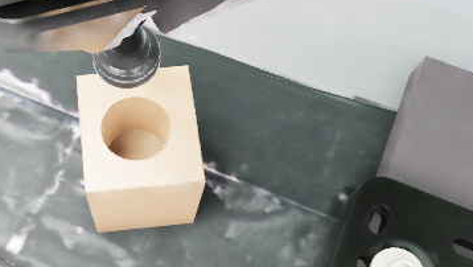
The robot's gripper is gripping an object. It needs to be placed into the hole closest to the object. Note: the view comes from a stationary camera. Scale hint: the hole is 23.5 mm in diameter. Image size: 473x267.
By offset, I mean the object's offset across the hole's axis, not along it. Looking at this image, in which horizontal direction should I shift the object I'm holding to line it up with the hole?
To the right.
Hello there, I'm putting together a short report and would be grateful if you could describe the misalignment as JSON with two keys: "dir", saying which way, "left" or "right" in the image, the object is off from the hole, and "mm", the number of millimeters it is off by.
{"dir": "left", "mm": 2}
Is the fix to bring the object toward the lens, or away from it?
Toward the lens, 8 mm.
